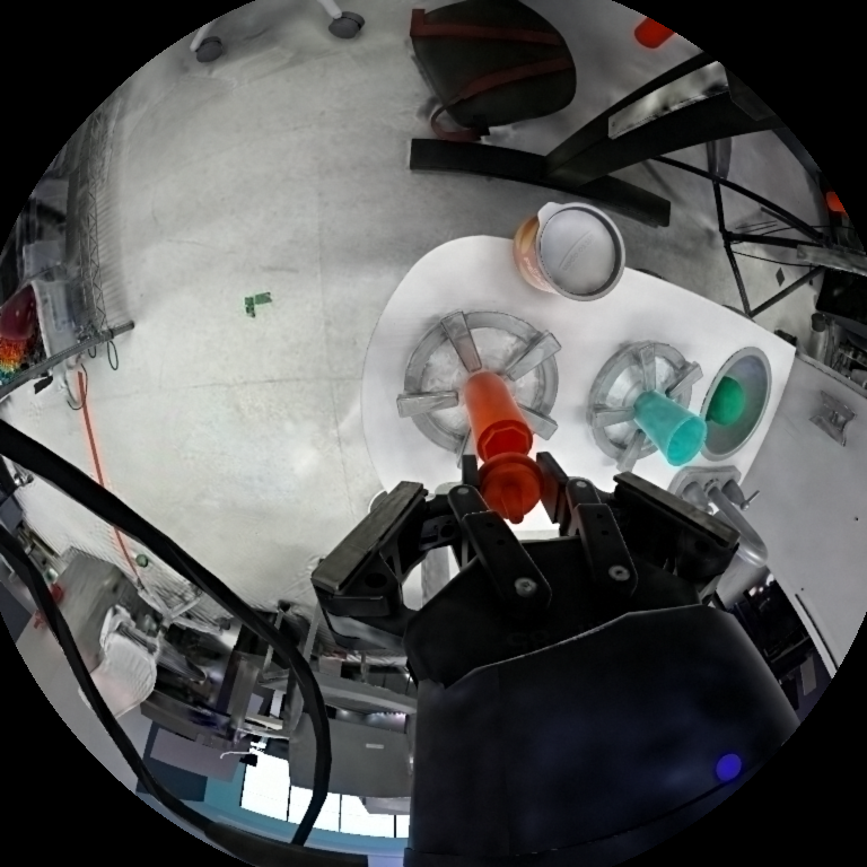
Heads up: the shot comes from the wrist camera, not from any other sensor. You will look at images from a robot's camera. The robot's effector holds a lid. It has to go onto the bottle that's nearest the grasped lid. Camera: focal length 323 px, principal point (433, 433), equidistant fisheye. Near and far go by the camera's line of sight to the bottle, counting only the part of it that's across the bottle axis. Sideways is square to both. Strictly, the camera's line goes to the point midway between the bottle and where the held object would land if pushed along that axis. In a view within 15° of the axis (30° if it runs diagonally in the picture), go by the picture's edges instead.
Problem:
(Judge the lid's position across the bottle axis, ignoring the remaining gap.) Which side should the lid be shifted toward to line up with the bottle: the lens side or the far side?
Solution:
the far side

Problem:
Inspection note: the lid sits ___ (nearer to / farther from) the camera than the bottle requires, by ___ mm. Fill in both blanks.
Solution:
Nearer to, 3 mm

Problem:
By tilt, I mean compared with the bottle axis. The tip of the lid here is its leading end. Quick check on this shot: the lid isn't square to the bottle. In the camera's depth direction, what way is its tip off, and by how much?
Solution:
Away from the camera, 12°

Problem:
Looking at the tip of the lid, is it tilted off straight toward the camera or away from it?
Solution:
Away

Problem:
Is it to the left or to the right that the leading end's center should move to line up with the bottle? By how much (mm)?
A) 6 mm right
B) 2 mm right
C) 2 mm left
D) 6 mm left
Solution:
A
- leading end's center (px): (508, 483)
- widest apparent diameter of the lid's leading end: 70 px
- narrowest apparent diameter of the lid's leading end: 60 px
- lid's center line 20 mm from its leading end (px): (515, 504)
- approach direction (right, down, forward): [-0.03, -0.50, 0.87]
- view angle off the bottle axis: 36°
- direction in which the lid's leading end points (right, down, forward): [0.06, -0.32, 0.95]
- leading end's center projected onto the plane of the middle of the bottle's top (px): (496, 448)
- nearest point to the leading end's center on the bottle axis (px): (520, 483)
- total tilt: 12°
